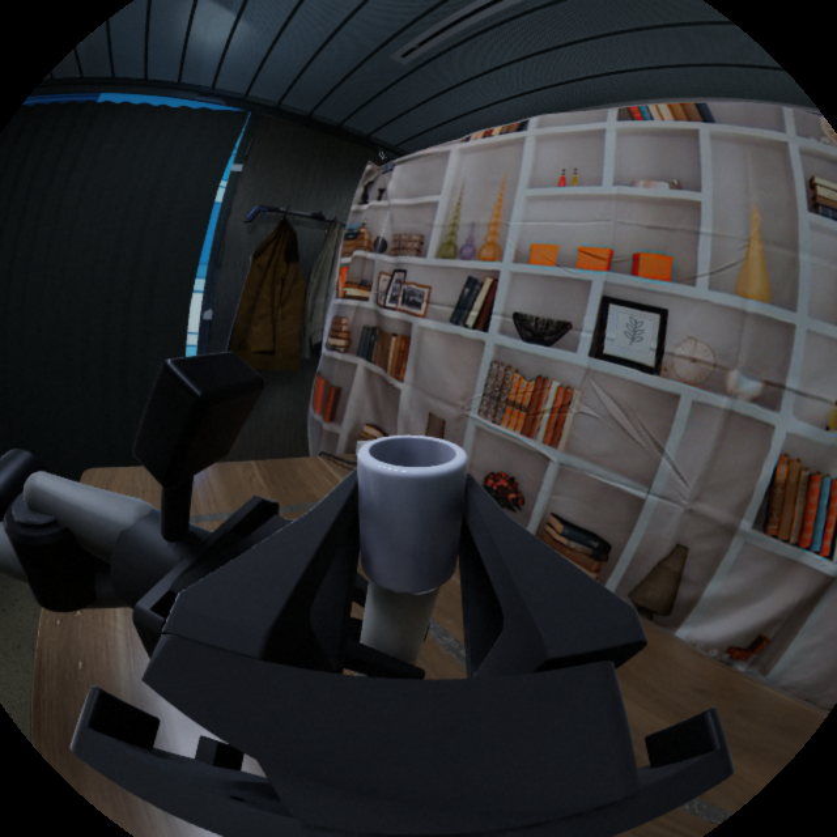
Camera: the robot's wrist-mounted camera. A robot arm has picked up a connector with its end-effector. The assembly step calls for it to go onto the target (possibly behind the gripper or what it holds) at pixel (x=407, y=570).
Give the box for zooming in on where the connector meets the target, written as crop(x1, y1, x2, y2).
crop(280, 430, 500, 650)
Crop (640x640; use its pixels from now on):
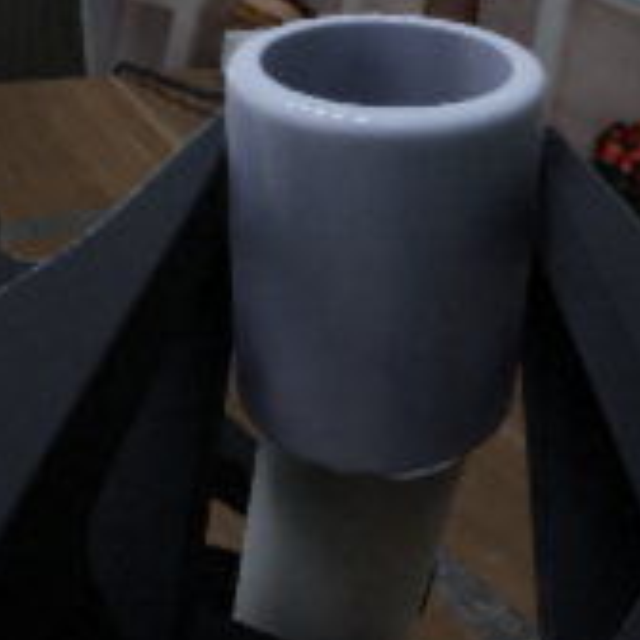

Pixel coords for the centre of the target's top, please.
[371, 407]

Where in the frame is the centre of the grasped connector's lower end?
[375, 386]

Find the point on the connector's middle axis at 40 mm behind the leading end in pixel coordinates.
[386, 78]

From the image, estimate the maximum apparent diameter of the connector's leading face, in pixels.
277 px

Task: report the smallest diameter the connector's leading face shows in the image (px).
167 px

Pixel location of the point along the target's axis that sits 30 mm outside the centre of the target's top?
[415, 198]

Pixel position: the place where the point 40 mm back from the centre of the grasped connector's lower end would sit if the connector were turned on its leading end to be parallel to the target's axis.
[439, 83]

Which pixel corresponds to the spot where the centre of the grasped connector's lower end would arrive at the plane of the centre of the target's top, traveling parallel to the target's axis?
[370, 410]

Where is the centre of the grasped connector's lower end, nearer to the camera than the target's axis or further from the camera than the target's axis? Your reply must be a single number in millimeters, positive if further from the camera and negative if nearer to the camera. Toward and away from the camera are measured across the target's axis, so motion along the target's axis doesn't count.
-0.6

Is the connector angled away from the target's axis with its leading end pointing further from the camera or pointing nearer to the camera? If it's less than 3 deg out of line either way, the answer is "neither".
neither

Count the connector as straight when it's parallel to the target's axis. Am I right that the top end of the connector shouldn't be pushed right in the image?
No

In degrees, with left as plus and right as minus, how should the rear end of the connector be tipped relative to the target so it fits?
-8°

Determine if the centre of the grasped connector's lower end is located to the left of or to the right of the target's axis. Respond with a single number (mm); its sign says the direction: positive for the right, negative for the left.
-0.1

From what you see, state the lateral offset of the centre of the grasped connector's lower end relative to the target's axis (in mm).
0.6 mm
